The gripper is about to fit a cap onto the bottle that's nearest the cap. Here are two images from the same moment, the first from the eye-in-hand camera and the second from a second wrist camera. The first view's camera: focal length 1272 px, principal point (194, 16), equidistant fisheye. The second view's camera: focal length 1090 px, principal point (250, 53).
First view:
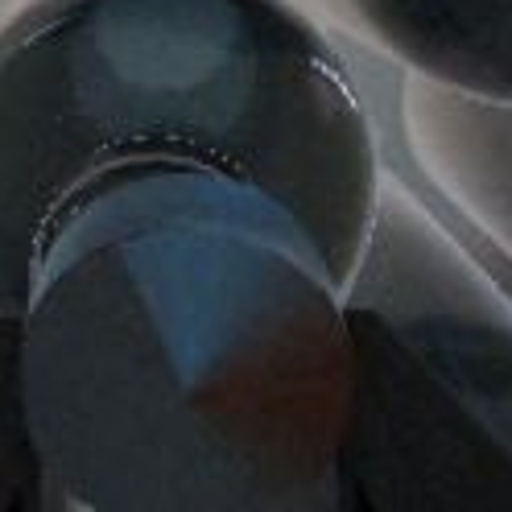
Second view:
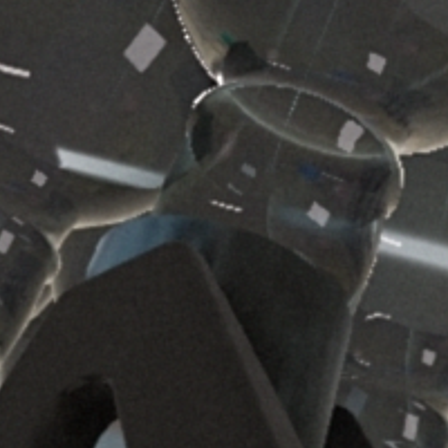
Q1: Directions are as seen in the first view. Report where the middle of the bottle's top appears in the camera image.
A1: (153, 300)

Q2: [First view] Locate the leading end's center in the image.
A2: (184, 316)

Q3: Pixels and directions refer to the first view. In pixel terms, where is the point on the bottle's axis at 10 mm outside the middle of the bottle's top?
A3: (152, 332)

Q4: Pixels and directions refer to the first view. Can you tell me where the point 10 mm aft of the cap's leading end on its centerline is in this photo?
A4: (185, 358)

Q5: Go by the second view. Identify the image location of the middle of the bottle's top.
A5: (245, 278)

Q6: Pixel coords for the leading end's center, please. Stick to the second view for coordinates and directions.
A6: (221, 295)

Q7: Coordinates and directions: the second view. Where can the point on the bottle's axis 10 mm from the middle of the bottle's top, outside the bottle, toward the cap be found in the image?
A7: (213, 361)

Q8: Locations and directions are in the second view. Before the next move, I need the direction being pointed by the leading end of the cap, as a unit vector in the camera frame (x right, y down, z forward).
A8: [0.27, -0.72, 0.64]

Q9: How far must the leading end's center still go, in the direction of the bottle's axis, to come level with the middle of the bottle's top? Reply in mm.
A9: 4 mm

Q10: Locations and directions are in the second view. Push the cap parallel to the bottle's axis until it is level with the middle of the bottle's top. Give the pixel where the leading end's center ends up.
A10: (234, 263)

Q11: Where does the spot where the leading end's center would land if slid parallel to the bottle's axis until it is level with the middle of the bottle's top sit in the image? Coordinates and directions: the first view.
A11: (183, 304)

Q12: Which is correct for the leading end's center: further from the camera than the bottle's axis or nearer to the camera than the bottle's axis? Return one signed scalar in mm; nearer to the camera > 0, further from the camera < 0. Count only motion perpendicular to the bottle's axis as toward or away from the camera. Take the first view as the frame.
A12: 0

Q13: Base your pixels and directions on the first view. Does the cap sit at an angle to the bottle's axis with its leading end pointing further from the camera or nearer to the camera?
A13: nearer

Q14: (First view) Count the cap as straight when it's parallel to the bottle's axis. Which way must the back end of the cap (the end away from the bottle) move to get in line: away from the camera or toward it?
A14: Toward it

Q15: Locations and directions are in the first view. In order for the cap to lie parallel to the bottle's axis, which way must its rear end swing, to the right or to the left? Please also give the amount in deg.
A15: 0 degrees

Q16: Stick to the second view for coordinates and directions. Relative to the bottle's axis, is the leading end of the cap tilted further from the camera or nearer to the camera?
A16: further

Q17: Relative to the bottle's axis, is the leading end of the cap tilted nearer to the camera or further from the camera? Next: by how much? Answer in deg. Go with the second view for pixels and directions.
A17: 3 degrees further
